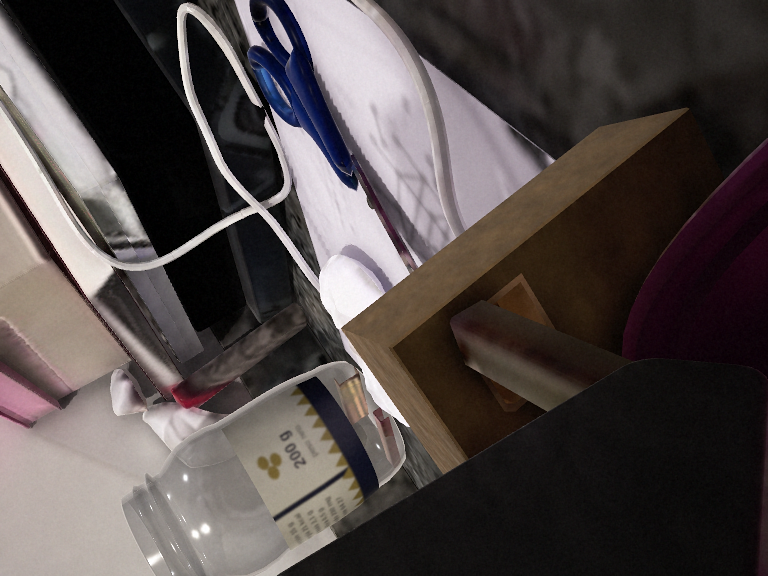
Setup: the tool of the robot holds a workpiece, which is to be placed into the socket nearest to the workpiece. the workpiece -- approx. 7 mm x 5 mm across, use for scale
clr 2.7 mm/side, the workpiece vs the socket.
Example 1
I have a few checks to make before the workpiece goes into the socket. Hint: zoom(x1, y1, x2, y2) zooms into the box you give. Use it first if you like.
zoom(280, 120, 630, 470)
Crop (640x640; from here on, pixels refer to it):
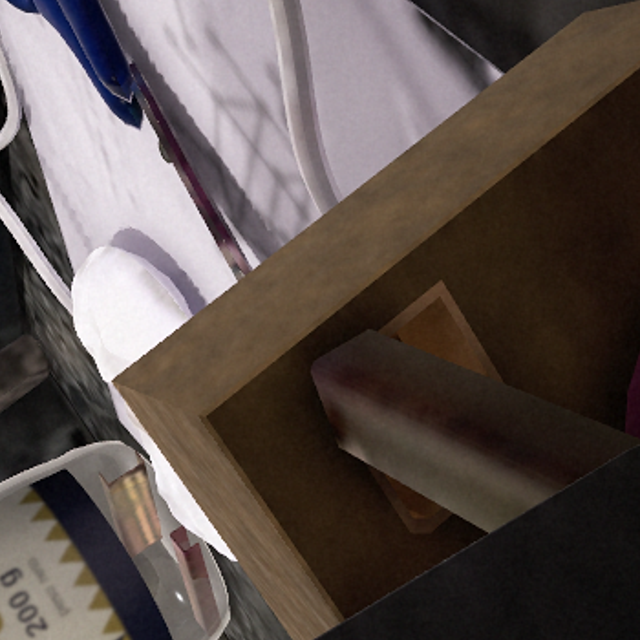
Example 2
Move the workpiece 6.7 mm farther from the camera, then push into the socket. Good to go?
Not yet. Swing the workpiece's tail end 6° up in the image and 6° closer to the camera, pivoting on its leading end. Turn it 9° counterclockwise, as seen from its tail end. Then make that move, and guide it straight in.
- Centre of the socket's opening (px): (429, 412)
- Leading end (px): (355, 391)
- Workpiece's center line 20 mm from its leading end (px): (550, 487)
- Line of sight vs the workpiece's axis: 35°
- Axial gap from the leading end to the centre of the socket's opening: 1.3 mm
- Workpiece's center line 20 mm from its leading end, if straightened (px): (531, 438)
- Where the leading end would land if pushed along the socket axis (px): (346, 388)
